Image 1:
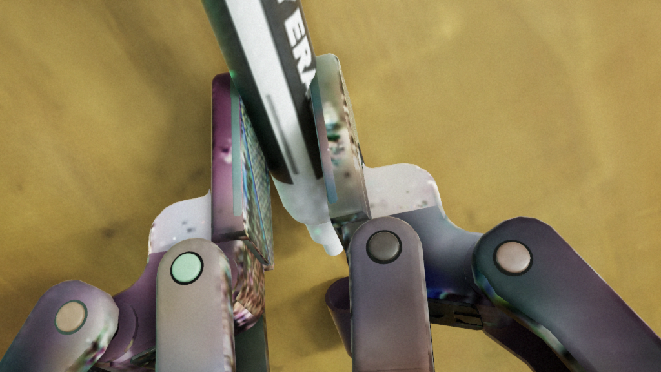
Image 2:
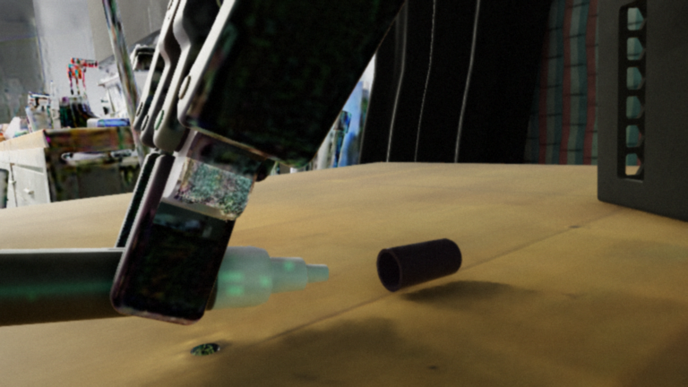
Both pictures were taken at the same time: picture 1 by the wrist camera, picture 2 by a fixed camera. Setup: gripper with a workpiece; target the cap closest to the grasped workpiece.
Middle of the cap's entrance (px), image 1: (348, 294)
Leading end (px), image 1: (334, 248)
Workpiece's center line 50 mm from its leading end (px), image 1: (288, 109)
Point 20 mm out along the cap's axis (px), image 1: (333, 247)
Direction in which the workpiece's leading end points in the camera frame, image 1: [0.20, 0.67, 0.72]
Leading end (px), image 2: (325, 272)
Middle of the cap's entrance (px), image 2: (389, 270)
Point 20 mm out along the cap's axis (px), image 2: (336, 282)
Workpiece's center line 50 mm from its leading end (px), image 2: (153, 280)
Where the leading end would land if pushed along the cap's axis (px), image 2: (386, 259)
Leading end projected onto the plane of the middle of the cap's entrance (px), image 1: (351, 302)
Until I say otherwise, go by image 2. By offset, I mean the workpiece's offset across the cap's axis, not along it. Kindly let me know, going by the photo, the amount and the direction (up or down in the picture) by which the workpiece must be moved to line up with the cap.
Down, 3.7 mm
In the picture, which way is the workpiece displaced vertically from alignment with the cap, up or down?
Up
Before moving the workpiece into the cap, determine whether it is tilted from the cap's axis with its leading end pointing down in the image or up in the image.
Down
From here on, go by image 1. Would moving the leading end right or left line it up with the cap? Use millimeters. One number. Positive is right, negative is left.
-0.3
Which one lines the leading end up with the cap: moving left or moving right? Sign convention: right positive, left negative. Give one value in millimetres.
-0.3
